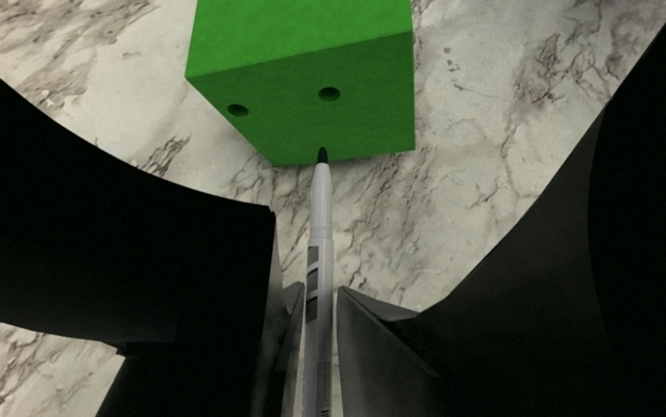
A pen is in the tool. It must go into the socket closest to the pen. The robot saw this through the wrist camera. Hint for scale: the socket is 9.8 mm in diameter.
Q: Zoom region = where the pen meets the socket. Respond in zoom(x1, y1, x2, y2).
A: zoom(230, 60, 400, 230)
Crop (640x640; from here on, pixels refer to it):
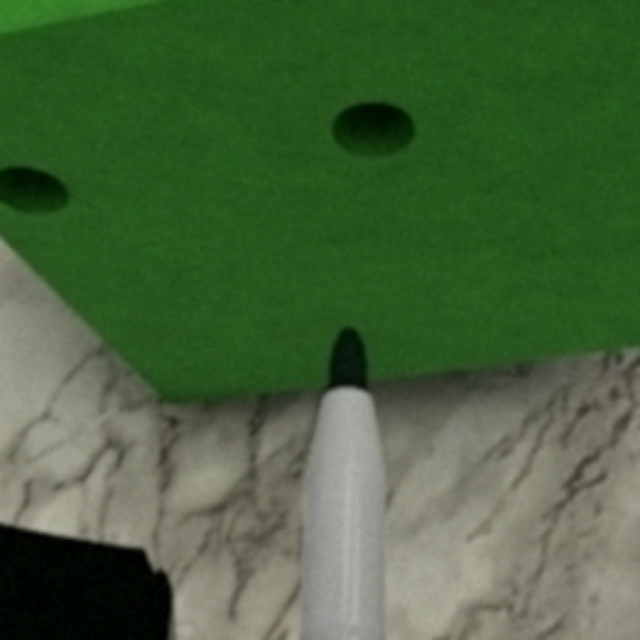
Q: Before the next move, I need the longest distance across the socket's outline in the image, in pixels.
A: 84
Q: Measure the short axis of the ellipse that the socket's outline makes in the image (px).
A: 55
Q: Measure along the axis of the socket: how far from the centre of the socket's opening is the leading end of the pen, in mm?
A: 23.1 mm
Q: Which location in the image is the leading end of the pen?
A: [349, 326]
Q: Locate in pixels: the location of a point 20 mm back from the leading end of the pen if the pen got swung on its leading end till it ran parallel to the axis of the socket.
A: [348, 491]
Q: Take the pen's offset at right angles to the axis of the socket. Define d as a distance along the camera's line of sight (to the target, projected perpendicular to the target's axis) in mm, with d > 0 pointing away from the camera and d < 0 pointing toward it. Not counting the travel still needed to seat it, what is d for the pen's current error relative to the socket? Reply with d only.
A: 4.1
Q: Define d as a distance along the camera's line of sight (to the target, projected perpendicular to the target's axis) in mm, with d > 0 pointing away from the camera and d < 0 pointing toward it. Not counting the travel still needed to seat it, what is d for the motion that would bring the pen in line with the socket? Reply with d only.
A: -4.1
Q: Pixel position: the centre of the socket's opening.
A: [373, 130]
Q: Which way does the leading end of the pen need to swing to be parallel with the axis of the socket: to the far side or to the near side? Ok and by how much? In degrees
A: 2° to the far side
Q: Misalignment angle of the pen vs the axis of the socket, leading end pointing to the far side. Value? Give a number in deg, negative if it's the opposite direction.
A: -2
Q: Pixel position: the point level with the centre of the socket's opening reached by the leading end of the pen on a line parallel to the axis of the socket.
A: [350, 153]
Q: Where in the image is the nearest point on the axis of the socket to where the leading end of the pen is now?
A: [373, 307]
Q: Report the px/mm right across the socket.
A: 8.6
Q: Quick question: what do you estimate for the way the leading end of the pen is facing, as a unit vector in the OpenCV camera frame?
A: [0.01, -0.96, 0.27]
